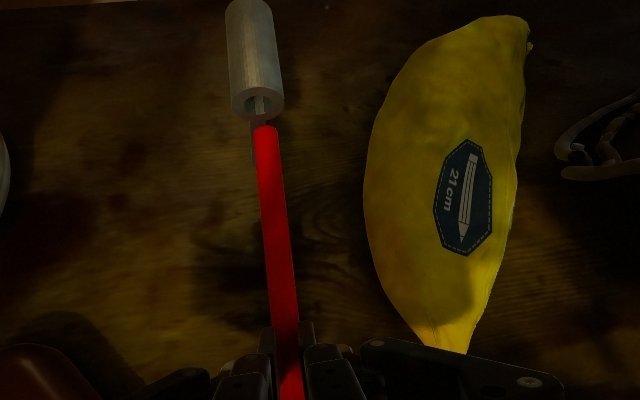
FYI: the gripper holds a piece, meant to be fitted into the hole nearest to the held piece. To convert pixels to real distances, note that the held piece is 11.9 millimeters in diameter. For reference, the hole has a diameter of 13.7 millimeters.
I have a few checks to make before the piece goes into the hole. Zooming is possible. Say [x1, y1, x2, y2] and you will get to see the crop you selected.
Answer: [170, 60, 340, 230]
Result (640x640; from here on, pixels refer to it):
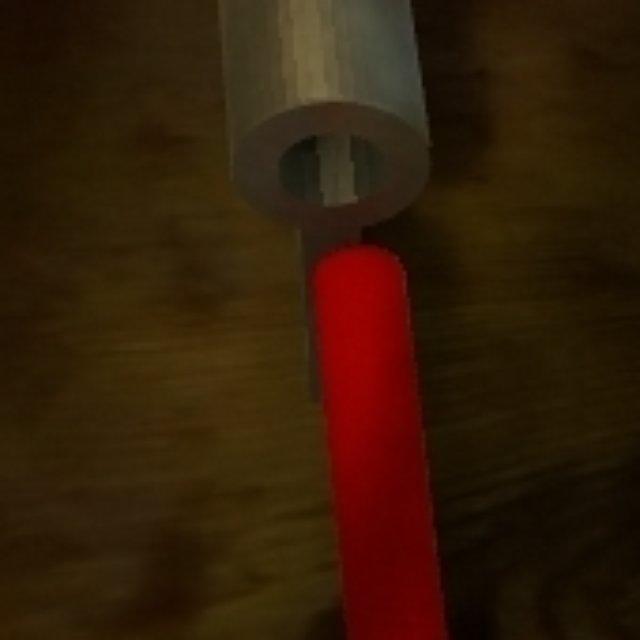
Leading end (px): (356, 258)
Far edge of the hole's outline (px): (336, 205)
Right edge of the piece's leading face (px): (398, 254)
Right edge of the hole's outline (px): (388, 166)
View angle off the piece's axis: 64 degrees
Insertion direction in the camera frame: [-0.15, -0.89, 0.44]
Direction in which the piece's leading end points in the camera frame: [-0.13, -0.95, 0.27]
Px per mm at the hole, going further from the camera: 5.3
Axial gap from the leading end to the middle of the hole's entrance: 4.0 mm
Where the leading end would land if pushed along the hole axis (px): (353, 234)
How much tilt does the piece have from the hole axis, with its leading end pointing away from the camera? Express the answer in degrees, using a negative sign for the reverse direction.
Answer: -10
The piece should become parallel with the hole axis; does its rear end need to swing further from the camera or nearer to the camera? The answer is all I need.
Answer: Nearer
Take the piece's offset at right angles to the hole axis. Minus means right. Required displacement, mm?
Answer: 1.8 mm
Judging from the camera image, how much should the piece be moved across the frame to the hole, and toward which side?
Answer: 1.8 mm toward the left
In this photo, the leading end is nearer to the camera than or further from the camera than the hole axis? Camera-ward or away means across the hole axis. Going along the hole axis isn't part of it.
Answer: Further
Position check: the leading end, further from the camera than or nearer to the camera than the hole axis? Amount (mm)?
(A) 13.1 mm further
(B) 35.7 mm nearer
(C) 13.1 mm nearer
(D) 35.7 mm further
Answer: A
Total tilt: 10 degrees
